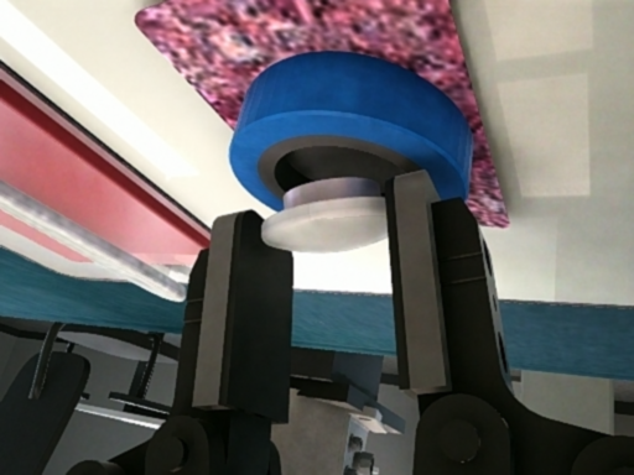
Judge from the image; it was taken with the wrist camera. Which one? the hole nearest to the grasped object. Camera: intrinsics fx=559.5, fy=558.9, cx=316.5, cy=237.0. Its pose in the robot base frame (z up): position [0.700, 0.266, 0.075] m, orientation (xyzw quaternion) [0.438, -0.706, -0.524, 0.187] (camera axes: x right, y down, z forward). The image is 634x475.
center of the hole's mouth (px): (344, 186)
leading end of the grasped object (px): (331, 193)
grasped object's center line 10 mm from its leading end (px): (337, 242)
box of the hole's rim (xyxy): [274, 145, 417, 219]
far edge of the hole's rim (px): (338, 216)
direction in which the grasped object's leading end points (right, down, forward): [-0.12, -0.97, 0.20]
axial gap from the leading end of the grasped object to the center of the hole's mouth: 4.6 mm
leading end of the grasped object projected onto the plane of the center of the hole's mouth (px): (335, 173)

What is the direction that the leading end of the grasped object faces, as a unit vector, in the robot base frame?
[0.34, 0.14, -0.93]

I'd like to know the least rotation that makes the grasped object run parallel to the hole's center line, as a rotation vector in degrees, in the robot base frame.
[-8, 20, 0]

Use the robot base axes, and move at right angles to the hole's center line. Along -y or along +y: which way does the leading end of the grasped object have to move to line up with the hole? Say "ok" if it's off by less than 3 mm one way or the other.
ok

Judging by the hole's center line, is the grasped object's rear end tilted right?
yes

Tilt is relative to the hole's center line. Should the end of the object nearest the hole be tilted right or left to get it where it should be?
right

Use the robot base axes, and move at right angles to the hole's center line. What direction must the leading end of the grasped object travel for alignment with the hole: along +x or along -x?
-x

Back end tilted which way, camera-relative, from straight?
Away from the camera.

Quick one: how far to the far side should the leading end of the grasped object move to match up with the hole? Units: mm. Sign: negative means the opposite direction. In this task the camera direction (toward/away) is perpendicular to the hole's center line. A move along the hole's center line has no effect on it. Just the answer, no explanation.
+4.9

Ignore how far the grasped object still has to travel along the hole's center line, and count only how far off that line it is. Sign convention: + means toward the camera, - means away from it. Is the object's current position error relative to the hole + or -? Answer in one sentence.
The error is +.

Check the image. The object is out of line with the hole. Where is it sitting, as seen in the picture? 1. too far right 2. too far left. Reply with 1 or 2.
2
